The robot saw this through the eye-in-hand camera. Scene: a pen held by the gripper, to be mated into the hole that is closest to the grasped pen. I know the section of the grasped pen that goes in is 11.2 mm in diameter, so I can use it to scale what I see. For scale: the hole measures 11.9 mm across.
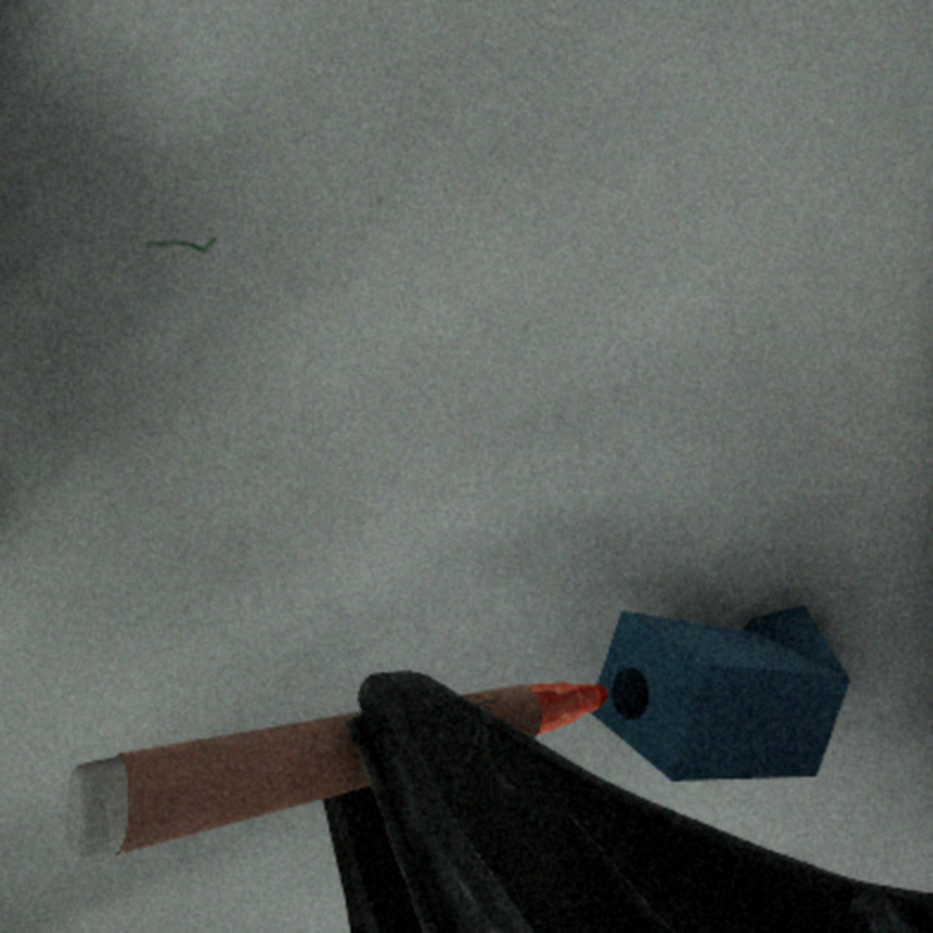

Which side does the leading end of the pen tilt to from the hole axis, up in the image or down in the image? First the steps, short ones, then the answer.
Leading end at (606, 692)
50 mm back along its center line: (431, 732)
If it were straight, that would be at (417, 679)
The difference has a component of 50.7 px down in the image
At about 5.79 px/mm, that's 50.7 / 5.79 = 8.8 mm
Its tail end leans asin(8.8 / 50) = 10° that way, so its leading end points up in the image
=> Up
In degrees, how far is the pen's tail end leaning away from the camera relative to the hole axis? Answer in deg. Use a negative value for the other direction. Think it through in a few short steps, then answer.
If it were straight, the pen would be seen about 45° from end-on
It's seen about 40° from end-on
Its tail end leans 45 - 40 = 5° toward the camera, so its leading end points away from the camera
=> -5
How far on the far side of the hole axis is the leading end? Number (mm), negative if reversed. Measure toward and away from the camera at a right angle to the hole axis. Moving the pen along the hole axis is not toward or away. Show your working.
Leading end at (606, 692), hole at (630, 693)
Gap along the axis ≈ 7.9 mm
Pushed straight in, it lands at (630, 694)
Its miss has a component of 0.4 px toward the camera
Scale that way ≈ 3.14 px/mm
Offset = 0.4 / 3.14 = 0.1 mm
=> -0.1
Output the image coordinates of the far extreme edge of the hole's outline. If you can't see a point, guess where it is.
(612, 692)
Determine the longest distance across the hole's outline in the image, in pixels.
53 px
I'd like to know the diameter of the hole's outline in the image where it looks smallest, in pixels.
37 px
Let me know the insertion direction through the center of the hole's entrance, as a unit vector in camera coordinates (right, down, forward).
[0.81, 0.24, 0.53]
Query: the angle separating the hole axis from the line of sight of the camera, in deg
43°
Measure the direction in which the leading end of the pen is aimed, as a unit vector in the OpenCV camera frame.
[0.74, 0.10, 0.66]
